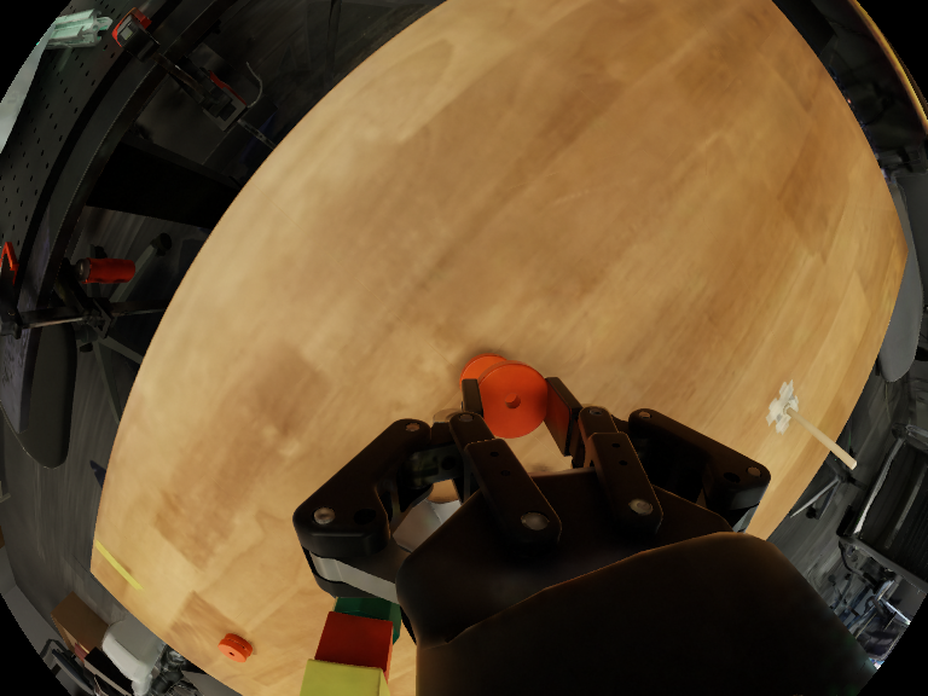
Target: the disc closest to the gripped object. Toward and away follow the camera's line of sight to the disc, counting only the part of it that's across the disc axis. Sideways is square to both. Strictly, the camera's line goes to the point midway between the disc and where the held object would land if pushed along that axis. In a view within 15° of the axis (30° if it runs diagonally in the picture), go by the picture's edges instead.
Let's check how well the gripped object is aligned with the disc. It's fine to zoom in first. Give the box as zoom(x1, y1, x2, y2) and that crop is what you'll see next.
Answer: zoom(430, 290, 600, 460)
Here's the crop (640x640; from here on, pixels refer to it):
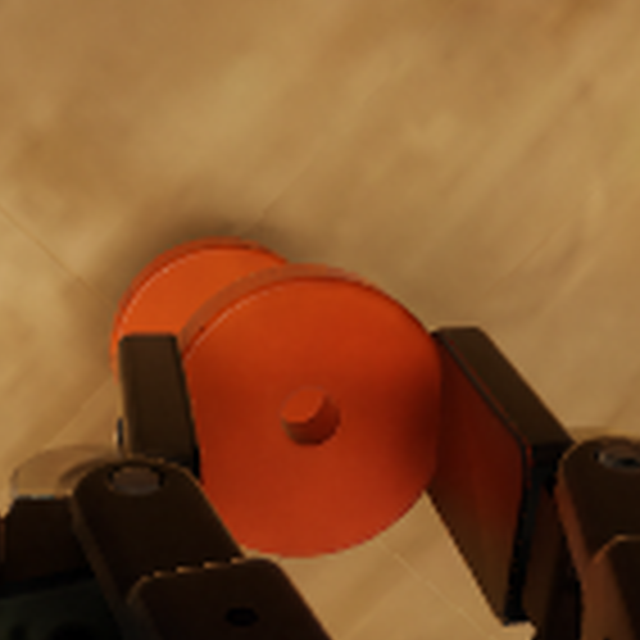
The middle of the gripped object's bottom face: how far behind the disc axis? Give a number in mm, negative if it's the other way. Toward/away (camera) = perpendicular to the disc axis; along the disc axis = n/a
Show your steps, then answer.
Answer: Leading end at (296, 399), disc at (225, 358)
Gap along the axis ≈ 42.1 mm
Pushed straight on, it lands at (252, 325)
Its miss has a component of 16.9 px toward the viewer
Scale that way ≈ 6.04 px/mm
Offset = 16.9 / 6.04 = 2.8 mm
Answer: -2.8
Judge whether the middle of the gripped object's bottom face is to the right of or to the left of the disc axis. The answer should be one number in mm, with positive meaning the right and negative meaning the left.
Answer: +6.3
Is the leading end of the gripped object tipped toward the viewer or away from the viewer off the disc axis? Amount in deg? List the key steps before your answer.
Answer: Leading end at (296, 399)
10 mm back along its center line: (310, 422)
If it were straight, that would be at (310, 422)
The difference has a component of 0.4 px away from the viewer
At about 7.66 px/mm, that's 0.4 / 7.66 = 0.1 mm
Its rear end leans asin(0.1 / 10) = 1° that way, so its leading end points toward the viewer
Answer: toward, 1°
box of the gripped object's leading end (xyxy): [157, 261, 431, 530]
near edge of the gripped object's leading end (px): (234, 278)
